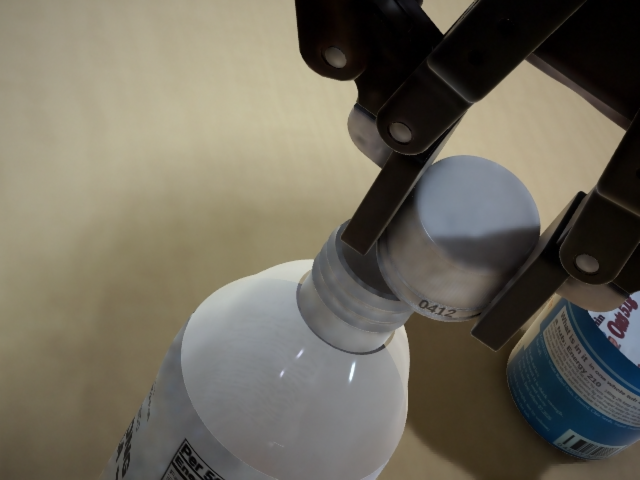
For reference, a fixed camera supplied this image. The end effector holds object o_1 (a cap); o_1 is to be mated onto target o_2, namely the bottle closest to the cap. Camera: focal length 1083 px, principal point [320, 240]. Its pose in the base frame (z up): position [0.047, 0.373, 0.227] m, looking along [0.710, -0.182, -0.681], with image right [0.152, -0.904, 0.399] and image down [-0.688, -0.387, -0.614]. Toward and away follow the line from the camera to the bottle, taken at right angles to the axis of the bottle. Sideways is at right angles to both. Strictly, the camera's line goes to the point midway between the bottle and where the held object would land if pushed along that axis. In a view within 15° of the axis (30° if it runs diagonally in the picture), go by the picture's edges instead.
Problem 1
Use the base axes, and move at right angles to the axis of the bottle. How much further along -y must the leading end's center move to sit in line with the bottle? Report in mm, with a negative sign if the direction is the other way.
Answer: -12.4
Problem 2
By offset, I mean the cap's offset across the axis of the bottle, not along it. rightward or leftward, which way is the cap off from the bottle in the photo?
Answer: rightward
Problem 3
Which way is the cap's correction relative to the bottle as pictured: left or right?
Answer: Left
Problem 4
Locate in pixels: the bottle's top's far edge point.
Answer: [405, 230]
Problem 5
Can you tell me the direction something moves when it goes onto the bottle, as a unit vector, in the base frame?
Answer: [0.00, 0.00, -1.00]
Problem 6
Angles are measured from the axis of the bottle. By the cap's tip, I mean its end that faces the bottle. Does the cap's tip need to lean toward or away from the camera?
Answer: It needs to lean toward the camera.
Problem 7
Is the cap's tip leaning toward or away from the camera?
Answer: It's leaning away from the camera.
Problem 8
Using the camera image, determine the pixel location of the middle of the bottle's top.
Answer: [384, 257]
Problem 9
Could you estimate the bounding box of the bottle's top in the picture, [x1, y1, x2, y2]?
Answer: [335, 215, 431, 301]
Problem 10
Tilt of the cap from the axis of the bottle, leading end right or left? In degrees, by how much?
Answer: right, 1°
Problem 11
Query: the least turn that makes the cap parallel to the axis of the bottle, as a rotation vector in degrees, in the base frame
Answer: [6, 15, 0]
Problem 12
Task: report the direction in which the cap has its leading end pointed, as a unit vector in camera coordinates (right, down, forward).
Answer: [-0.25, 0.46, 0.85]
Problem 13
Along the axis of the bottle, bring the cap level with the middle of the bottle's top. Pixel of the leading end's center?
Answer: [431, 271]
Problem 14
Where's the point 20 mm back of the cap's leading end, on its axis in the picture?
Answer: [473, 218]
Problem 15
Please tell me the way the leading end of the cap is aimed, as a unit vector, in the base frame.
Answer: [0.26, -0.11, -0.96]
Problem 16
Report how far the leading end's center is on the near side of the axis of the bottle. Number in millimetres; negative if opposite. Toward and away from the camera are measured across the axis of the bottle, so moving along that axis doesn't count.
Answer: -6.3
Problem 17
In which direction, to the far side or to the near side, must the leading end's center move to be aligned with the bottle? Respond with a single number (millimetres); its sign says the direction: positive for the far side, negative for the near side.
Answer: -6.3
